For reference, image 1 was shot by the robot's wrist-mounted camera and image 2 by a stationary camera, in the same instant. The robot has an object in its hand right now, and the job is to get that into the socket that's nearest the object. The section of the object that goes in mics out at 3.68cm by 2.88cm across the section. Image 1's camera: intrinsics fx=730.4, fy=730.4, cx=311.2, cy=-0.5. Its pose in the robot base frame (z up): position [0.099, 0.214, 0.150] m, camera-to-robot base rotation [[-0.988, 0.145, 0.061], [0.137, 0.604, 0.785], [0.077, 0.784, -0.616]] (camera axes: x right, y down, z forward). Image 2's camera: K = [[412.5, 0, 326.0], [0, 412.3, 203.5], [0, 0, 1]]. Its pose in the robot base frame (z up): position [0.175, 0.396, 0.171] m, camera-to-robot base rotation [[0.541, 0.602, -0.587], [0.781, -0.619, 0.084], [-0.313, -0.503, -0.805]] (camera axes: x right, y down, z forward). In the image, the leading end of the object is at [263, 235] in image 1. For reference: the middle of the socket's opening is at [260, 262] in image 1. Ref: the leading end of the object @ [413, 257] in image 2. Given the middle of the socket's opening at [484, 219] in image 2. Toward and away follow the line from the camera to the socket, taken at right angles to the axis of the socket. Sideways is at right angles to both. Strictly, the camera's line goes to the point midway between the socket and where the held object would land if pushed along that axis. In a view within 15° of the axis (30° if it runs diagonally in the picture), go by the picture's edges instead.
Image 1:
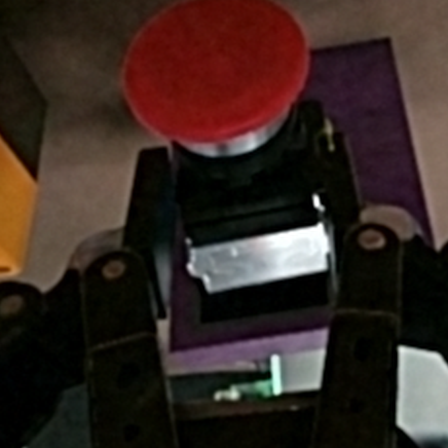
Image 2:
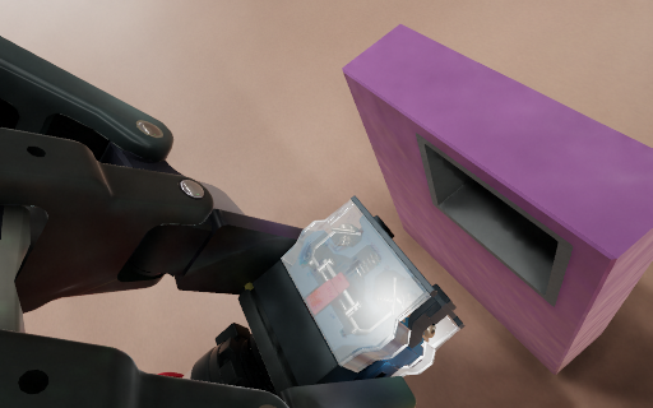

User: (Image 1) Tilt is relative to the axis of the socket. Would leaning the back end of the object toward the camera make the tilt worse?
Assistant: No
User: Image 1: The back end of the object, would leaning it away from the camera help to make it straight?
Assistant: No
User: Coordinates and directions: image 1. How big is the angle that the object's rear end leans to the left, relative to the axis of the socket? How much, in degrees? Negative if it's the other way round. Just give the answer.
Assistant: -7
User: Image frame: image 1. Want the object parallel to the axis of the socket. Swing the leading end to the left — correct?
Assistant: no
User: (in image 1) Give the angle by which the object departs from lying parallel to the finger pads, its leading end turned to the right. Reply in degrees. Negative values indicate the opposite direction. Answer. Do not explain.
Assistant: +5
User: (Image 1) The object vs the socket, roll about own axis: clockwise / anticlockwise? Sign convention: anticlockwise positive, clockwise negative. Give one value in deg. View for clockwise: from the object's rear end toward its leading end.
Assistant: +3
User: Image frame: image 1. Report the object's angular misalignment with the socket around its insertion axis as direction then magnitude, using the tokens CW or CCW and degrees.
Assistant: CCW 3
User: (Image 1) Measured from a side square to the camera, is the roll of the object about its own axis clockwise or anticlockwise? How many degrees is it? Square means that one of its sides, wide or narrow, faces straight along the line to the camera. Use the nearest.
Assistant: 8° clockwise
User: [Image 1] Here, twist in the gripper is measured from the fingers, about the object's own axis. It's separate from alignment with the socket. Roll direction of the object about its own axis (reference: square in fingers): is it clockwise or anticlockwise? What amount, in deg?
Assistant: 3° anticlockwise
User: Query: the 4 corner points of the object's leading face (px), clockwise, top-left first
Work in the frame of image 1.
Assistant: [204, 201], [311, 181], [328, 273], [210, 296]
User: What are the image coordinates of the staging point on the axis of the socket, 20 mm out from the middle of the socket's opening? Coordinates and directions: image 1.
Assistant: [247, 239]
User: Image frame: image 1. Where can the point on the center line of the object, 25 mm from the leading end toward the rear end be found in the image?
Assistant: [251, 188]
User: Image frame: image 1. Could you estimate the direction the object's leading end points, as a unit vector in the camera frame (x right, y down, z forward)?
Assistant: [0.09, 0.71, 0.70]
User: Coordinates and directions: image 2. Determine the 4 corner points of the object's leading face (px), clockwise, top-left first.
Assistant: [358, 191], [439, 285], [469, 322], [397, 239]
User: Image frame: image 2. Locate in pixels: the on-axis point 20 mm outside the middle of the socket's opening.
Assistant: [422, 271]
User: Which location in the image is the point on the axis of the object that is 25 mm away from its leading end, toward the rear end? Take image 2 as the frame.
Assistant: [337, 320]
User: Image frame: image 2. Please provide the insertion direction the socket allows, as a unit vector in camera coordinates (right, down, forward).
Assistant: [0.78, -0.62, 0.08]
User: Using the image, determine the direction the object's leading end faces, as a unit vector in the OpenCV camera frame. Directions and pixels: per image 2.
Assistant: [0.76, -0.64, -0.06]
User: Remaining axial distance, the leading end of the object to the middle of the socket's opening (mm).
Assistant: 19.0 mm
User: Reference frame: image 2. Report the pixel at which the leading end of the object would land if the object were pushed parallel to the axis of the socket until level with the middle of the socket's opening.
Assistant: [471, 210]
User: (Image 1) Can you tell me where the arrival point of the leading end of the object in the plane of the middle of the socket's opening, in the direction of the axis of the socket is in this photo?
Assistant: [275, 257]
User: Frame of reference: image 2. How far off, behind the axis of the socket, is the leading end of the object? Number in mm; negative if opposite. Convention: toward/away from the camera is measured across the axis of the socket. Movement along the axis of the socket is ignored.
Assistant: +2.5
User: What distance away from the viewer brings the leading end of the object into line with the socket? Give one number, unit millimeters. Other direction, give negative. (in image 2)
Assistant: -2.5
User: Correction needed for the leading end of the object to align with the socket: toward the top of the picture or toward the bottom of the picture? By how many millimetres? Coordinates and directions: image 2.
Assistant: 3.9 mm down
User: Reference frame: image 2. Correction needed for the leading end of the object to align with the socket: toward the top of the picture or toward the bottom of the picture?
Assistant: down
